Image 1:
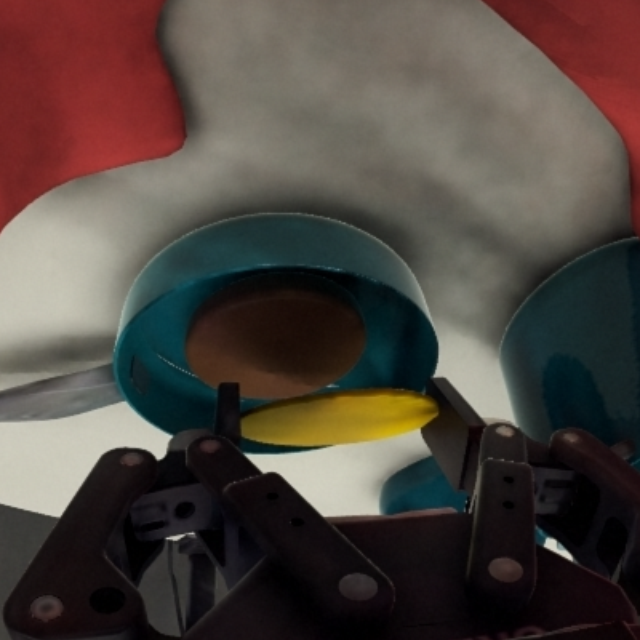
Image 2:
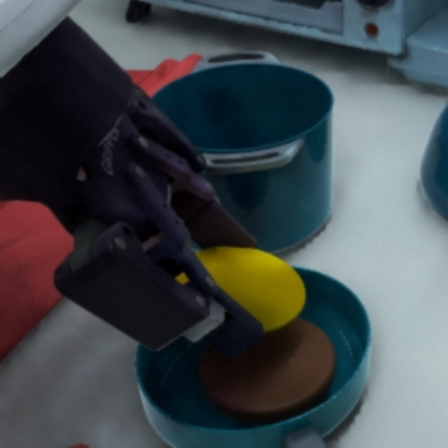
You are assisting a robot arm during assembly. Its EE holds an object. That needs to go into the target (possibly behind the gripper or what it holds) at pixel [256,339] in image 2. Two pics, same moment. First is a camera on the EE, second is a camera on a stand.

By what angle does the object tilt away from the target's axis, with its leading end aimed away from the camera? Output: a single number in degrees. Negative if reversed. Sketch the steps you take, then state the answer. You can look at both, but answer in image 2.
Leading end at (238, 289)
10 mm back along its center line: (242, 274)
If it were straight, that would be at (237, 274)
The difference has a component of 0.0 px further from the camera
At about 1.29 px/mm, that's 0.0 / 1.29 = 0.0 mm
Its back end leans asin(0.0 / 10) = 0° that way
Answer: 0
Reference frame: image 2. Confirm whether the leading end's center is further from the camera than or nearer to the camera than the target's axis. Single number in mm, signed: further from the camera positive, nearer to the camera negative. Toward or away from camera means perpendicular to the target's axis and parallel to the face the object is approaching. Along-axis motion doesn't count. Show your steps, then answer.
Image 2: leading end at (238, 289), target at (256, 339)
Image 1: leading end at (336, 418), target at (276, 382)
Let g be the gap along the axis, d the offset away from image 2's camera, and s the offset to the right in image 2
s ≈ -6.0 mm
In image 2 it looks 25.8 mm out along the axis: 0.72 g + 0.69 d + 0.01 s = 25.8
In image 1 it looks 18.4 mm across the axis (right is positive): 1.0 d - 0.05 s = 18.4
Solving: g = 18.6 mm, d = 18.1 mm
Answer: 18.1
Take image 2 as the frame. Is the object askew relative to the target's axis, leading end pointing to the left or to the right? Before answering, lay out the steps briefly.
Leading end at (238, 289)
10 mm back along its center line: (242, 274)
If it were straight, that would be at (237, 274)
The difference has a component of 5.4 px to the right
At about 2.09 px/mm, that's 5.4 / 2.09 = 2.6 mm
Its back end leans asin(2.6 / 10) = 15° that way, so its leading end points to the left
Answer: Left
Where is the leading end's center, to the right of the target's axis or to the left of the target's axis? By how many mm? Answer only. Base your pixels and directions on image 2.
6.0 mm left
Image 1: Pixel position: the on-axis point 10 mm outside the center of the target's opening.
(278, 407)
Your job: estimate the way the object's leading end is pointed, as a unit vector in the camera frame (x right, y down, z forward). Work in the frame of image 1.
[-0.01, -0.92, 0.38]
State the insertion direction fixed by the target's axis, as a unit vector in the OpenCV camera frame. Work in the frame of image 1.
[0.00, -0.80, 0.60]
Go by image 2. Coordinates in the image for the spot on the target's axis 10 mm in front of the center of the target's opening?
(255, 324)
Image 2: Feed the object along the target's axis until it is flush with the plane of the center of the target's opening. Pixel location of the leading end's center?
(241, 317)
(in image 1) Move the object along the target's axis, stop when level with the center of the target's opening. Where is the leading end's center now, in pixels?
(330, 370)
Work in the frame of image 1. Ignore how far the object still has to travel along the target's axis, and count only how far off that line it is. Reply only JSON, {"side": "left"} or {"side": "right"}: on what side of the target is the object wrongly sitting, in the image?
{"side": "right"}
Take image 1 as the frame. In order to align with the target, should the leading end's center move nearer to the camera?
No
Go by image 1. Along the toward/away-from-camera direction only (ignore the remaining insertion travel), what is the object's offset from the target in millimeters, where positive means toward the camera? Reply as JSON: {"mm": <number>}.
{"mm": 3.9}
